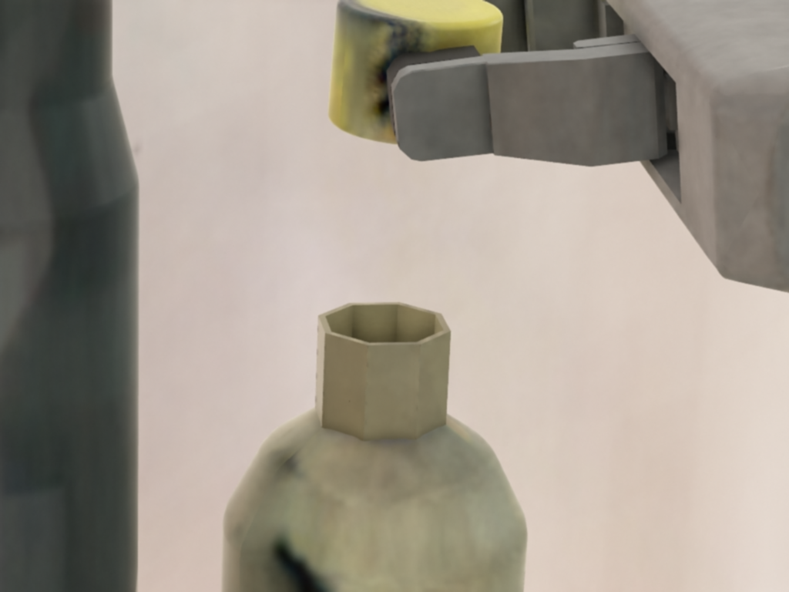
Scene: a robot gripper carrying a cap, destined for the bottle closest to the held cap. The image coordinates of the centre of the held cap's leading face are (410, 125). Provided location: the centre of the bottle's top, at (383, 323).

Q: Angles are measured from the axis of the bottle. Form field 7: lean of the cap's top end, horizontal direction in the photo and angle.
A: Right, 2°
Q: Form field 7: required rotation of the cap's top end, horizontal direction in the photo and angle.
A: Left, 2°
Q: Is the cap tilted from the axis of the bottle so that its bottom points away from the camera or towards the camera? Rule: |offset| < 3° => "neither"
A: neither
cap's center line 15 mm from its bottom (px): (416, 53)
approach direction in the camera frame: [-0.04, 0.95, 0.32]
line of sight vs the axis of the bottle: 70°
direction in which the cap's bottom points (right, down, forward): [-0.07, 0.94, 0.33]
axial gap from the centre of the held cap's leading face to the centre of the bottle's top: 43 mm
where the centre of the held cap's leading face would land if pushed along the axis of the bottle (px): (401, 323)
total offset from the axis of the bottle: 4 mm
